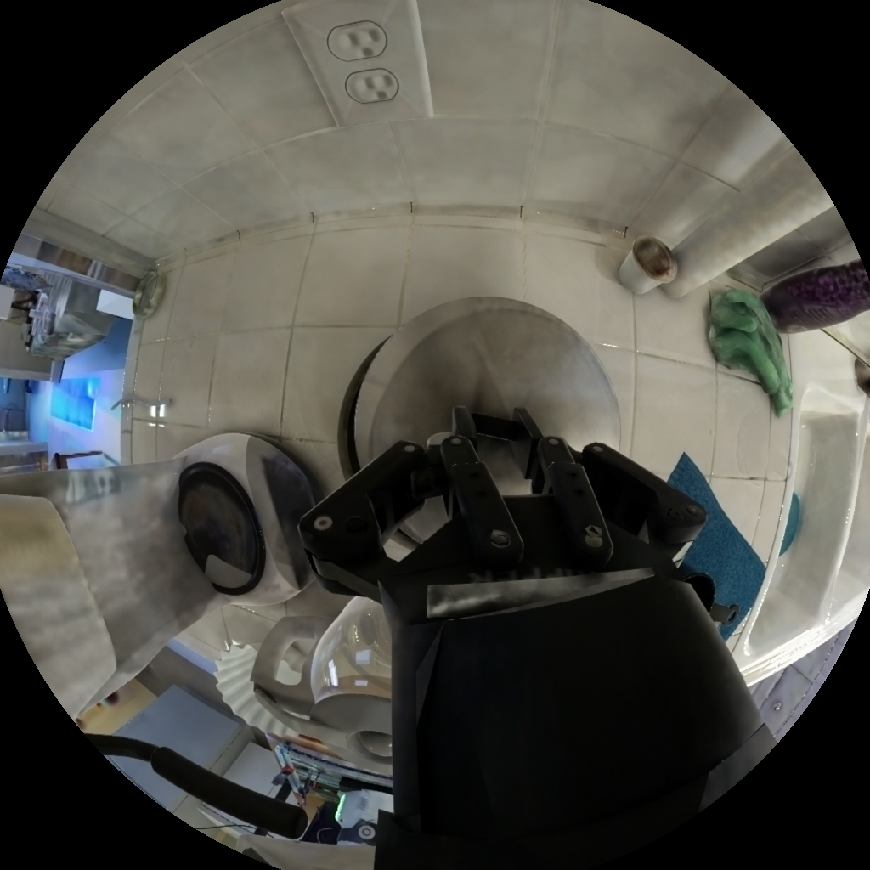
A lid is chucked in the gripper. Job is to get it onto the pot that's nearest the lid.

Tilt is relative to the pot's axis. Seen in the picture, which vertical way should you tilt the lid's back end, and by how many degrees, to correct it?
Down, 2°
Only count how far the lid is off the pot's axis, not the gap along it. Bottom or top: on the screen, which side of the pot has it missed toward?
top
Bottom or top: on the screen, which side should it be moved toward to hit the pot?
bottom
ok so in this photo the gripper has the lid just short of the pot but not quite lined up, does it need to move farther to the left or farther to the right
farther to the left
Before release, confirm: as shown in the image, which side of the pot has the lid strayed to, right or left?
Right
